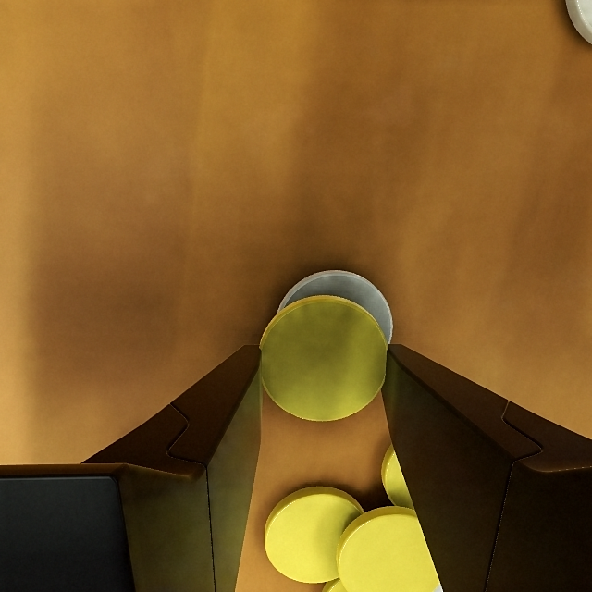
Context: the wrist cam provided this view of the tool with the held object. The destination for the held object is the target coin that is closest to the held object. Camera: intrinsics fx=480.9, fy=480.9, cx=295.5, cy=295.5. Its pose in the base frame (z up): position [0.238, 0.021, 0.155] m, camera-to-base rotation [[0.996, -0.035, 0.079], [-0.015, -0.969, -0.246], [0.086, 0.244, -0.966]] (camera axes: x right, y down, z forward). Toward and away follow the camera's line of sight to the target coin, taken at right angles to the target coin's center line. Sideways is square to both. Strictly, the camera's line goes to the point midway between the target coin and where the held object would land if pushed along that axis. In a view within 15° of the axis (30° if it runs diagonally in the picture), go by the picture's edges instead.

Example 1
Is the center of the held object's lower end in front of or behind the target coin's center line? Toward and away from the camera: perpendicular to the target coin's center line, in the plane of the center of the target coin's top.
behind
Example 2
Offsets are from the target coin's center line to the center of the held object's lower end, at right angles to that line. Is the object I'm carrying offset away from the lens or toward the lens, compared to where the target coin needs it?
It's offset away from the lens.
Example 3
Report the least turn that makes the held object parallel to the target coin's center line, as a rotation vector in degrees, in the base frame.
[-1, 4, 0]
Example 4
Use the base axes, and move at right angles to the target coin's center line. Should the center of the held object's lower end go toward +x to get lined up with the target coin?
yes
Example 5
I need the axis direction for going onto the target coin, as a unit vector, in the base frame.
[0.00, 0.00, -1.00]
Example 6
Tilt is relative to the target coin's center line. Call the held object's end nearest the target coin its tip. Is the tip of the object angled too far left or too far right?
Too far right
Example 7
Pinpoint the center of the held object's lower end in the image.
(322, 356)
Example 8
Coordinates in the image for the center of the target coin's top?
(334, 331)
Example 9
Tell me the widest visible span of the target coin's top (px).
119 px
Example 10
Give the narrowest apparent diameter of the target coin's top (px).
111 px
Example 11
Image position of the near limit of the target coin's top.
(311, 277)
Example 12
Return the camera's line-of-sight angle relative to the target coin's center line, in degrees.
21°
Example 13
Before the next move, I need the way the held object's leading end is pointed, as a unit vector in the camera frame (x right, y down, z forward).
[-0.02, -0.26, 0.96]
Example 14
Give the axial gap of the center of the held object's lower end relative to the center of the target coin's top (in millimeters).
9 mm
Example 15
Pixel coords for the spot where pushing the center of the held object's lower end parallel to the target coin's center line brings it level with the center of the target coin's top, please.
(317, 343)
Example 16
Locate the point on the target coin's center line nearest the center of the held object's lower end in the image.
(341, 343)
